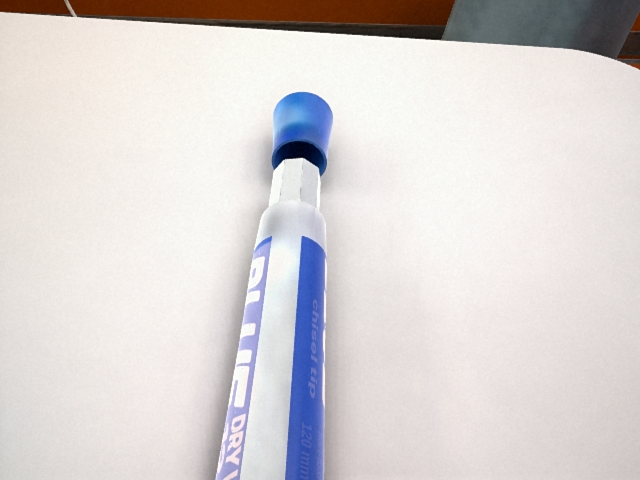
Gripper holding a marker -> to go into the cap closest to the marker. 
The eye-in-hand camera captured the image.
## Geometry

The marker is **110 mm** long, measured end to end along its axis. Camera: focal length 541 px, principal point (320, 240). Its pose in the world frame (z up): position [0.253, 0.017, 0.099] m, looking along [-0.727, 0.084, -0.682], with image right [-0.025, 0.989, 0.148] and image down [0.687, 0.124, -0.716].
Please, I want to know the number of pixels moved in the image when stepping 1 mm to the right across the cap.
3.5
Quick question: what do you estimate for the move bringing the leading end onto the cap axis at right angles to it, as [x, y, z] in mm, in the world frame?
[0.0, 0.2, -1.5]
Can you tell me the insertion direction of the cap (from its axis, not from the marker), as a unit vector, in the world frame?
[-1.00, 0.00, 0.00]
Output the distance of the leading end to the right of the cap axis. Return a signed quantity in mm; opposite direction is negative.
0
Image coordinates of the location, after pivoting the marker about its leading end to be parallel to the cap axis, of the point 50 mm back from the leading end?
(283, 326)
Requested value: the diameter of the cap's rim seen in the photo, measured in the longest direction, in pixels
50 px
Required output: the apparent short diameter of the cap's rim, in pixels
41 px
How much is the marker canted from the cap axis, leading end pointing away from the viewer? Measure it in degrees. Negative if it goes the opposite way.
-1
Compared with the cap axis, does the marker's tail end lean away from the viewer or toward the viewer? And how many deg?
Away, 1°
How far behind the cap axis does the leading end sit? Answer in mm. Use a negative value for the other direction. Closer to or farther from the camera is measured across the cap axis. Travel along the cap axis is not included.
-2
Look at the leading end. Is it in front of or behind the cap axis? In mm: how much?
In front, 2 mm
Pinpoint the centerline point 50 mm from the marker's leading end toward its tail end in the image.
(283, 329)
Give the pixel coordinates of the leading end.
(297, 176)
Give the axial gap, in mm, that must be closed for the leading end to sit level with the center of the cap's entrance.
9 mm
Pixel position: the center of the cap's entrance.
(299, 162)
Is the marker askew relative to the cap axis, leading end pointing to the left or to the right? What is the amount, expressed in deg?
0°
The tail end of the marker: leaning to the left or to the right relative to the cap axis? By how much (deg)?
0°
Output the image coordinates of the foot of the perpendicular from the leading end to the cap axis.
(297, 181)
